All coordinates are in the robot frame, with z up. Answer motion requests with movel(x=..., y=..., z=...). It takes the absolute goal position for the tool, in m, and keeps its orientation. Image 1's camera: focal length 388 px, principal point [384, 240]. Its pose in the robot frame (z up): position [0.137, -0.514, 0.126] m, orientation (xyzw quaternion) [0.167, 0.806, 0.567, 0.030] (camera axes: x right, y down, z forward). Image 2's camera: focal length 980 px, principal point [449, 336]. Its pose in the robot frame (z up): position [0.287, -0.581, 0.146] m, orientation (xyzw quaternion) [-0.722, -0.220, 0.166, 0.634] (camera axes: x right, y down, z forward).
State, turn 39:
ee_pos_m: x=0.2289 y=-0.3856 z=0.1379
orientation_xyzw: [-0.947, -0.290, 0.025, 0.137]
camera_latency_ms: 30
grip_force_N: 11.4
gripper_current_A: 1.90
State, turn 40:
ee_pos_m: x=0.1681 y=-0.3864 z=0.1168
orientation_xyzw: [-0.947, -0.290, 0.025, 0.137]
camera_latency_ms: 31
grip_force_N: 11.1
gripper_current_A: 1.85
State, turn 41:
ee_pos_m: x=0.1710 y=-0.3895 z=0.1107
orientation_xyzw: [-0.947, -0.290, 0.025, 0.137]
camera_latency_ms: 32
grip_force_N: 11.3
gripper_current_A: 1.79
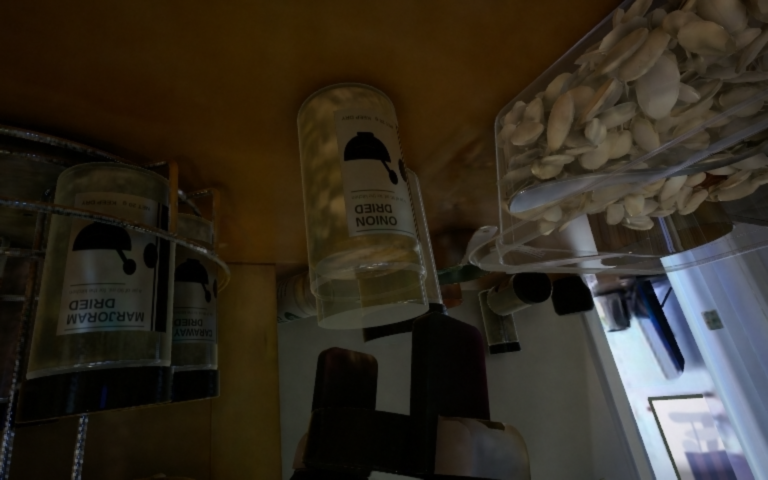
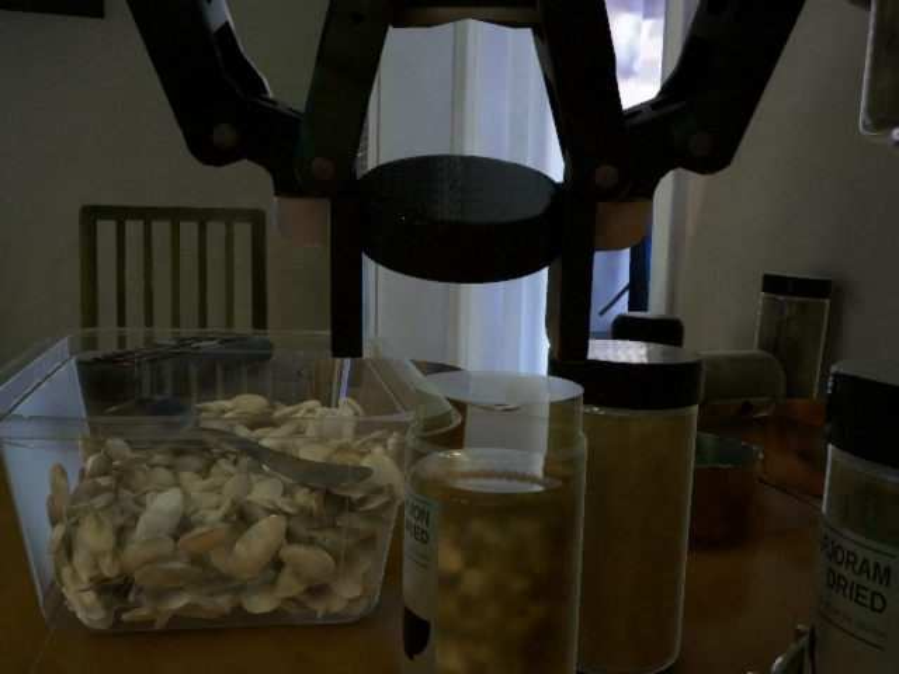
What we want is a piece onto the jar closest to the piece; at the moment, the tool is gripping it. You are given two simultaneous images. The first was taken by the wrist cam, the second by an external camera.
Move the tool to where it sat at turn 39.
movel(x=0.2289, y=-0.3856, z=0.1379)
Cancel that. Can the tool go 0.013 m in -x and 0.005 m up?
movel(x=0.1580, y=-0.3895, z=0.1157)
